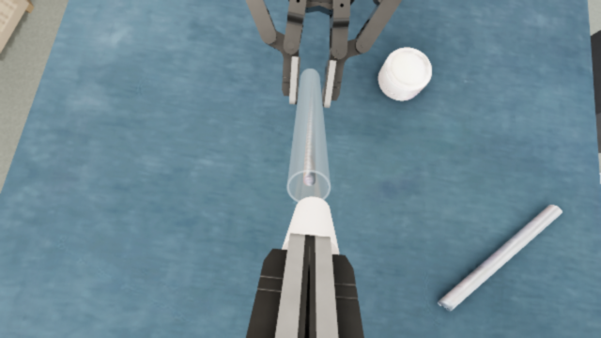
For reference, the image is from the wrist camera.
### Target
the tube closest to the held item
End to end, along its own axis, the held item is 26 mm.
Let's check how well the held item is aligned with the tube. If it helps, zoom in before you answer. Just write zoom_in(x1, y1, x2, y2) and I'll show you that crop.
zoom_in(280, 150, 380, 250)
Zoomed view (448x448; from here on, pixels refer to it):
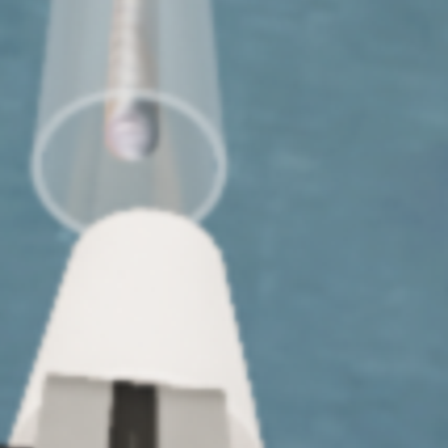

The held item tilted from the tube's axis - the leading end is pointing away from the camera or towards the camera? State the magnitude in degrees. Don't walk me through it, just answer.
3 degrees away

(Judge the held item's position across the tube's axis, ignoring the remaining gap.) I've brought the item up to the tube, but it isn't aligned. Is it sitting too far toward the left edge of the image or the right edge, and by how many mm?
The right edge, 2 mm

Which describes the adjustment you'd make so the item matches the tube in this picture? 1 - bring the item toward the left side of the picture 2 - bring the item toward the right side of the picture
1

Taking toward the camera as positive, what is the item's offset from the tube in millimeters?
-2 mm

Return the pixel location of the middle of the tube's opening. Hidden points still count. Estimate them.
[129, 172]

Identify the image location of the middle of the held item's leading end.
[146, 267]

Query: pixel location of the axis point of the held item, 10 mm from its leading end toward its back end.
[142, 336]

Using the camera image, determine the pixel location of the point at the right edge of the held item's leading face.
[224, 269]

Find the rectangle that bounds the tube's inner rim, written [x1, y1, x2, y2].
[43, 100, 215, 239]

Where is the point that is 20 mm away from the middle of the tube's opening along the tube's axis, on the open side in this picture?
[128, 304]

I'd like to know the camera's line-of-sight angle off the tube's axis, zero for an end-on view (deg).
38

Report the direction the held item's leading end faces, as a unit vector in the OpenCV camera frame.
[0.07, -0.50, 0.86]

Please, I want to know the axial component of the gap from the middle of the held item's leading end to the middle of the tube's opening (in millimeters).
13

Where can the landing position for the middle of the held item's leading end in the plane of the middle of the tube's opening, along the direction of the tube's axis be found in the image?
[145, 188]
